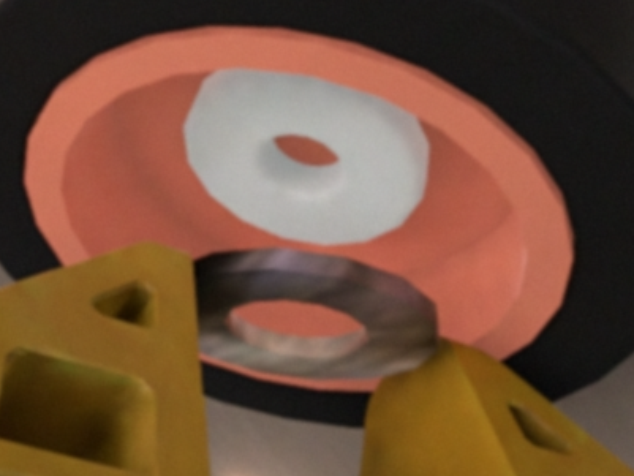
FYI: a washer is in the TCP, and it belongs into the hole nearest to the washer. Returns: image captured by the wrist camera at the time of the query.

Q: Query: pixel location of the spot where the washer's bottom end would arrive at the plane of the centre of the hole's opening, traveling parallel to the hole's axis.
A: (309, 276)

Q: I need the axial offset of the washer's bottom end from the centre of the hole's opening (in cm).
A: 0.4

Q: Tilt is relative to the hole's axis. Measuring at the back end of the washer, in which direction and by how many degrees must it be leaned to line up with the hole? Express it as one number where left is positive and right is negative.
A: +9°

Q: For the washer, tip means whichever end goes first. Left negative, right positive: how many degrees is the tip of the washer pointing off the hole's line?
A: -9°

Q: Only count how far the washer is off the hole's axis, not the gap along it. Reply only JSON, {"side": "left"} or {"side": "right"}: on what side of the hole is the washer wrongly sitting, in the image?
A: {"side": "right"}

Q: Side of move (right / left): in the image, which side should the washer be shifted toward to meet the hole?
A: Left

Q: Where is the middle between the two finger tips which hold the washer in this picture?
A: (286, 319)

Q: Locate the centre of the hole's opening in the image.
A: (281, 239)

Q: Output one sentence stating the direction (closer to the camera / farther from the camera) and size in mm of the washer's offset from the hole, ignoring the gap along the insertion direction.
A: The washer is 4 mm farther from the camera.

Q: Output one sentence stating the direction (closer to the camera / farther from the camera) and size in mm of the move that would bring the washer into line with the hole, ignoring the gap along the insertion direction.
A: Move it 4 mm closer to the camera.

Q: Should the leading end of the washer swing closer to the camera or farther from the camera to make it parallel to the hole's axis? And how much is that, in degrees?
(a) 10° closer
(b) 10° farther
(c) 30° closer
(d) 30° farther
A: b

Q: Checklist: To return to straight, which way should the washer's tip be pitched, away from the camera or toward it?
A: The tip should be pitched 10° away from the camera.

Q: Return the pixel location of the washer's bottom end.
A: (298, 310)
